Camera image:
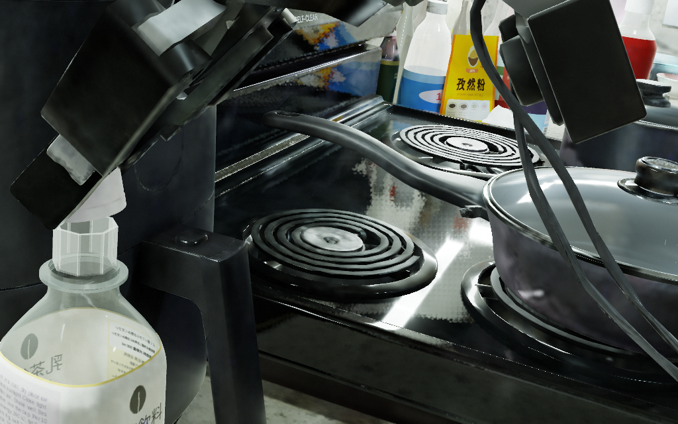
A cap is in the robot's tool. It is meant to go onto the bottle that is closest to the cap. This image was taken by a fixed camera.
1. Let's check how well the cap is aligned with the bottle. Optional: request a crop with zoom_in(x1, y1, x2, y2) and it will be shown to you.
zoom_in(10, 160, 140, 290)
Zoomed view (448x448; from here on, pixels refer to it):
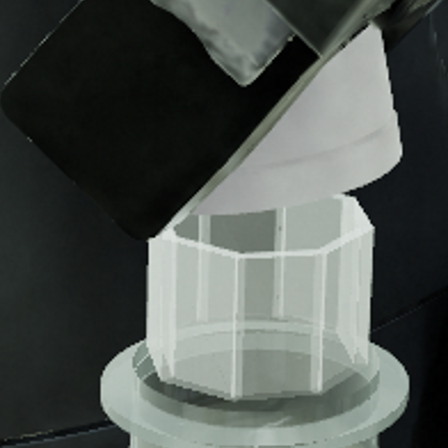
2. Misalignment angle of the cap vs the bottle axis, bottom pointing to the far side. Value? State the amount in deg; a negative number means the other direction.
-5
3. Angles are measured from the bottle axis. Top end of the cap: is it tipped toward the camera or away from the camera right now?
away
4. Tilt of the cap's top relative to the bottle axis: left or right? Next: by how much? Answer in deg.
Left, 10 deg
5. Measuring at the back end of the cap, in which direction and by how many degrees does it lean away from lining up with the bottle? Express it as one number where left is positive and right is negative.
+10°
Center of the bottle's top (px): (261, 217)
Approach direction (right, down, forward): [-0.13, 0.93, 0.34]
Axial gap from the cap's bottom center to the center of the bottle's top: 5 mm
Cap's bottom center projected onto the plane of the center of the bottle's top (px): (264, 218)
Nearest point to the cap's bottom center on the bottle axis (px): (262, 171)
